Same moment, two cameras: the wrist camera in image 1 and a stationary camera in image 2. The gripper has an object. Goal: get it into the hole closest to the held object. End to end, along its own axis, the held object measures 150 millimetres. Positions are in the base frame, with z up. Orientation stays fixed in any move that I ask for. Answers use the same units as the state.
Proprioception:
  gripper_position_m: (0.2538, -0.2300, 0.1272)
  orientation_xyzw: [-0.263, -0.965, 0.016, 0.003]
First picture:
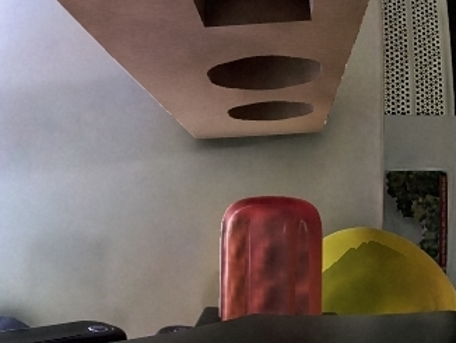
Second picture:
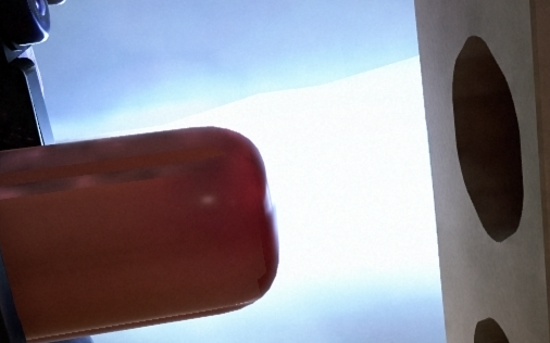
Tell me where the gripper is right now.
(0.2538, -0.2300, 0.1272)
